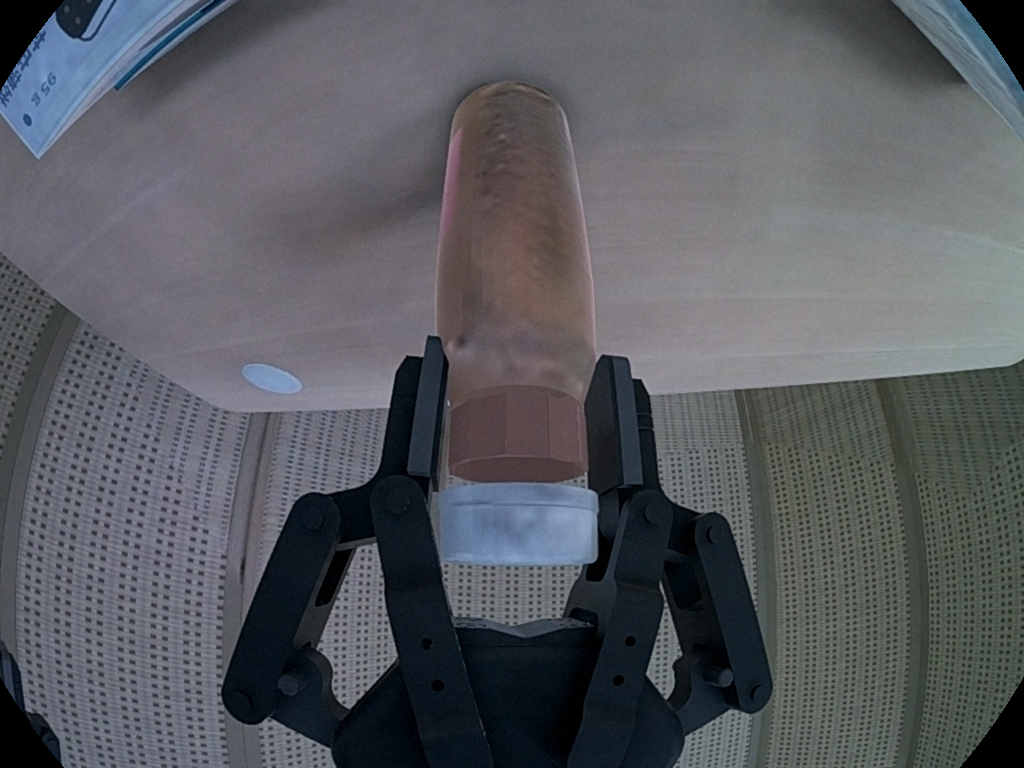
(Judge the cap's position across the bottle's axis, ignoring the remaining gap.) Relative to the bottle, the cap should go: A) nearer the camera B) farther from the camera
A
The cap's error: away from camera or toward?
Away from the camera.
